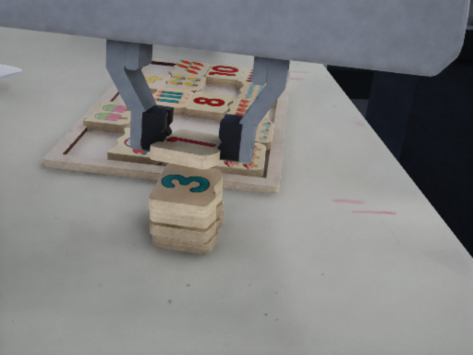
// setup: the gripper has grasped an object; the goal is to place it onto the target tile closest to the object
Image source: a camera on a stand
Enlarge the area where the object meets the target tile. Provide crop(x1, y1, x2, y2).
crop(80, 80, 260, 260)
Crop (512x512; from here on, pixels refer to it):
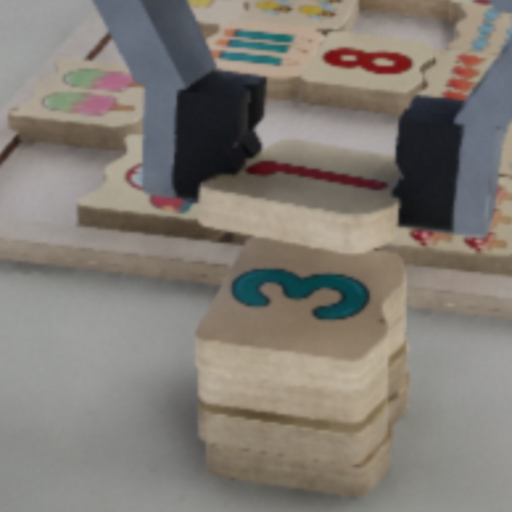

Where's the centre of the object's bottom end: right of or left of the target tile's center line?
right

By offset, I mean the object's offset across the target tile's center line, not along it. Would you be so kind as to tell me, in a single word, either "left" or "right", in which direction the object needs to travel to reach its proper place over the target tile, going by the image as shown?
left

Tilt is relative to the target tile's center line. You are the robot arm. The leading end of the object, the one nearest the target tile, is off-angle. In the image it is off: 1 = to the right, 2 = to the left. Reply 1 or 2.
2

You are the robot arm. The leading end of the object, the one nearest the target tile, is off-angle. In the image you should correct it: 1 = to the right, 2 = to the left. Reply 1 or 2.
1

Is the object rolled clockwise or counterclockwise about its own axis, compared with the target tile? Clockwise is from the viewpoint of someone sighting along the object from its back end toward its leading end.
clockwise

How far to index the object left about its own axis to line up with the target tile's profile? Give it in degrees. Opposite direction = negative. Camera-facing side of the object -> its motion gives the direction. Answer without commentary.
-9

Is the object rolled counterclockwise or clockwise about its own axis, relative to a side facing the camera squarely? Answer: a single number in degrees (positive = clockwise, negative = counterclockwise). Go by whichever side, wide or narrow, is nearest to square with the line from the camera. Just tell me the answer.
19

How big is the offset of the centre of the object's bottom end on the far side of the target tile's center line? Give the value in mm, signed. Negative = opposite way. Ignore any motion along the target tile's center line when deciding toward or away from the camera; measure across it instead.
1.4

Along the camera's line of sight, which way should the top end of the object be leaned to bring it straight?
Toward the camera

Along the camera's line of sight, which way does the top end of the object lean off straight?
Away from the camera

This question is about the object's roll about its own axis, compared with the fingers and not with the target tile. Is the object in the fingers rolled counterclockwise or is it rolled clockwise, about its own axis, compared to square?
clockwise

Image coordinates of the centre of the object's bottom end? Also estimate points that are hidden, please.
(324, 211)

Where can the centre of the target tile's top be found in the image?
(309, 294)

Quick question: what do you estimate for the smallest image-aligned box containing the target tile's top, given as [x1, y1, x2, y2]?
[194, 235, 406, 358]

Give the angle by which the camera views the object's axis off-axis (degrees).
73°

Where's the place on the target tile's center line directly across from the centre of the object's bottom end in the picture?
(311, 215)

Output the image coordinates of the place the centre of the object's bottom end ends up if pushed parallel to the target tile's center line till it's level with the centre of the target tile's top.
(321, 290)

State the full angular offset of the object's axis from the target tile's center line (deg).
10°

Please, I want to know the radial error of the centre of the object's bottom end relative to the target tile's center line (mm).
2.3 mm
